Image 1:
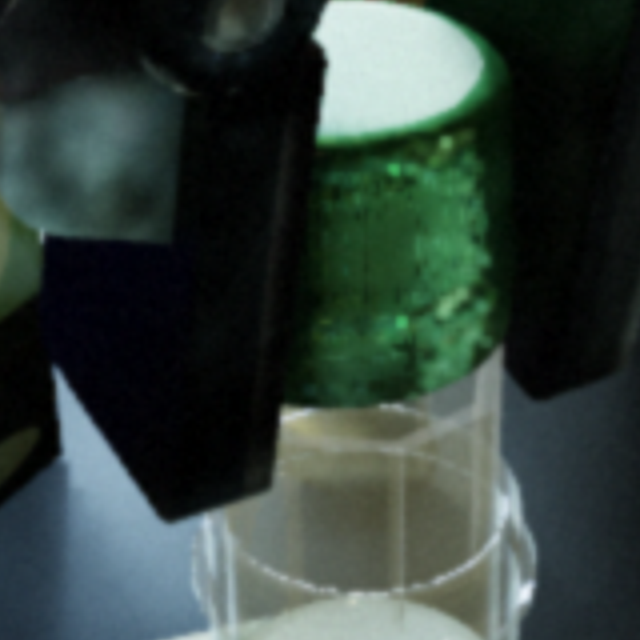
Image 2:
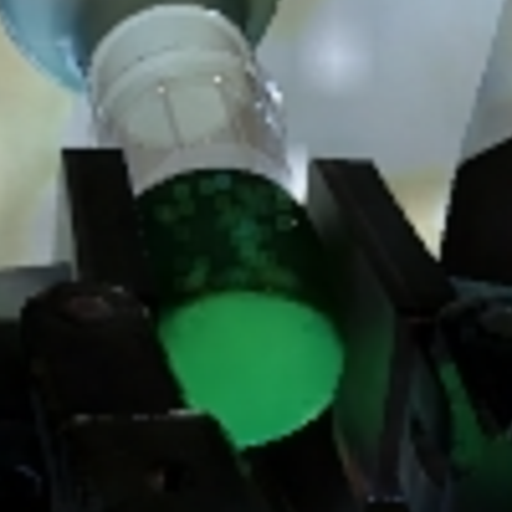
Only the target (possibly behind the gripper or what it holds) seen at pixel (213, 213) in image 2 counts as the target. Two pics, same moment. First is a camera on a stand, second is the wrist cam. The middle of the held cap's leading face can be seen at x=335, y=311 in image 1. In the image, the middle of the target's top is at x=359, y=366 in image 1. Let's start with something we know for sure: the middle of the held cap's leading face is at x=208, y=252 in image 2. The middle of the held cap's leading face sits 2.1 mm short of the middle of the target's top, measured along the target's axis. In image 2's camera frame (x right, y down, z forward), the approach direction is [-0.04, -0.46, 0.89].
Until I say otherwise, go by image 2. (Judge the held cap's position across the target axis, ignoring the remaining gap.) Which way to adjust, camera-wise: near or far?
Near.

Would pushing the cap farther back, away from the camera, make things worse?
Yes

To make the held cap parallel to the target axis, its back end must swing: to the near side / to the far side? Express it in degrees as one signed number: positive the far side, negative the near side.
-1
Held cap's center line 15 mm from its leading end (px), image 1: x=331, y=127
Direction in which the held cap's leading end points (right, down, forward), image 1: [0.05, 0.89, 0.46]
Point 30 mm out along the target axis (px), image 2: x=266, y=392
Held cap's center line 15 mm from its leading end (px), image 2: x=229, y=340
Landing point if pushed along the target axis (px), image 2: x=205, y=241
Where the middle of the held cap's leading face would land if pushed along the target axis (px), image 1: x=335, y=336

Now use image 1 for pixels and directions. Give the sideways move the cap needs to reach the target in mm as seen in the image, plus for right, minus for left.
+1.6 mm

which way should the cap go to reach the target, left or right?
right
